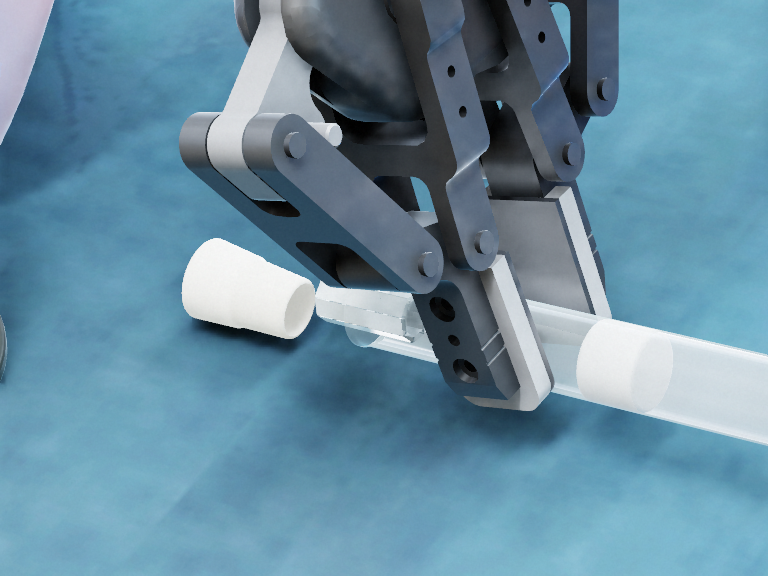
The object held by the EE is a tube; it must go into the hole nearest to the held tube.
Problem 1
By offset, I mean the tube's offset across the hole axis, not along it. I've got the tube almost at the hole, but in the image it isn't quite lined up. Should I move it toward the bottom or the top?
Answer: bottom
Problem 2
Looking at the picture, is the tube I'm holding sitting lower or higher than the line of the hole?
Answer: higher
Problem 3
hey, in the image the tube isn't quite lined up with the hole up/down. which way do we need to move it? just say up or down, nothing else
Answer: down
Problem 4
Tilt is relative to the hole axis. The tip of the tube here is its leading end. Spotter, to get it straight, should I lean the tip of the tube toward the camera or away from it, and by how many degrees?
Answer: Toward the camera, 7°
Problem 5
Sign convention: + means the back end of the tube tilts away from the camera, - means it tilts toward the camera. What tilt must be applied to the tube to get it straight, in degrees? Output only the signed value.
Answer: +7
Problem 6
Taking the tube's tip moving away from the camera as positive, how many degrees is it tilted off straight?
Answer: 7°
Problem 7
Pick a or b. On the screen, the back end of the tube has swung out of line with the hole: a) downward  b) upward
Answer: b
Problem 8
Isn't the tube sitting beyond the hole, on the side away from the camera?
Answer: Yes
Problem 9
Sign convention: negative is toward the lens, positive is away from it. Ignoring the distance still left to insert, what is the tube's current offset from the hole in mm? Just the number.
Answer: 3.5
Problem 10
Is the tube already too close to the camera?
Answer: No
